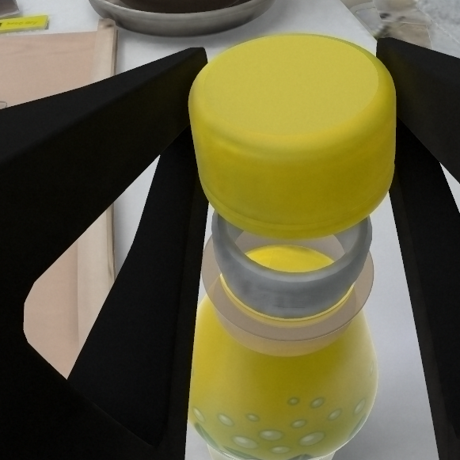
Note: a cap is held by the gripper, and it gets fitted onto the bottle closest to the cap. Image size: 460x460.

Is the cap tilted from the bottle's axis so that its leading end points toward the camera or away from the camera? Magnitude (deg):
toward, 1°
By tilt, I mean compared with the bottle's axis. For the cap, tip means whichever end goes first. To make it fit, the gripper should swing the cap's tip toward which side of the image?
Left
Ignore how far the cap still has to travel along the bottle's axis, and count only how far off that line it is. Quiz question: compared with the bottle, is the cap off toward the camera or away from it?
Away from it
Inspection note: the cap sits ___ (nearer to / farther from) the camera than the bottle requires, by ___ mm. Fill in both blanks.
Farther from, 5 mm
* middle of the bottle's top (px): [293, 217]
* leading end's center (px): [296, 167]
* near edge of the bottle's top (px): [286, 283]
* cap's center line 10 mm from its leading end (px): [293, 120]
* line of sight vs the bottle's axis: 37°
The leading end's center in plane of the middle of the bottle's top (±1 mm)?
no
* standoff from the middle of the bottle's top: 7 mm
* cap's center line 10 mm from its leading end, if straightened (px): [301, 122]
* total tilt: 7°
